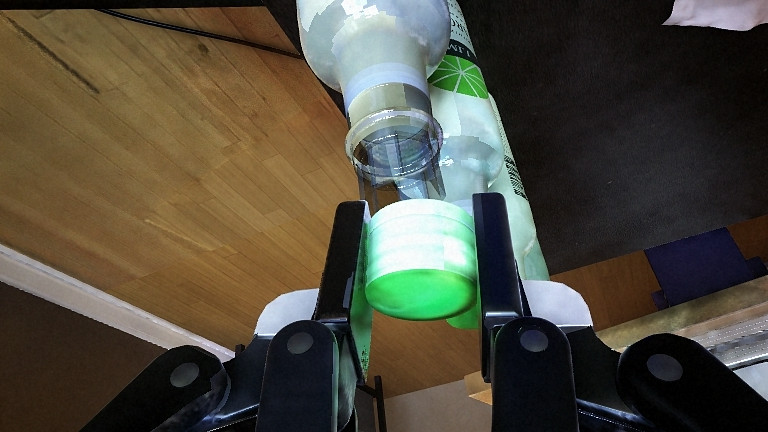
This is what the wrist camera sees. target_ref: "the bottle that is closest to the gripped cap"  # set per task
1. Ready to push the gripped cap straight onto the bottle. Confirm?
Not yet. Swing the gripped cap's tail end 8 deg right, pivoting on its leading end. Move the gripped cap 3 mm left and 3 mm to the near side. Then guide it straight on.
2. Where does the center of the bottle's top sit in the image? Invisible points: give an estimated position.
(403, 201)
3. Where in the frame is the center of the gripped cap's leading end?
(421, 230)
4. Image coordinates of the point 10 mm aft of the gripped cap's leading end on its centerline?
(421, 267)
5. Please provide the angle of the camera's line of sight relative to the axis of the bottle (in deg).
54
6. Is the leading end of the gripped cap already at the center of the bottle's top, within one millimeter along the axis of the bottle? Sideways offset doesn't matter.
No
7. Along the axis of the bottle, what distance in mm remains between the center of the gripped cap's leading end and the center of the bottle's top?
7 mm
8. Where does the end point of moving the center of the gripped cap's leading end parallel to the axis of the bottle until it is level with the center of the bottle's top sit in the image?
(416, 205)
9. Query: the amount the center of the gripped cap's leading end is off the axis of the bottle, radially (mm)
4
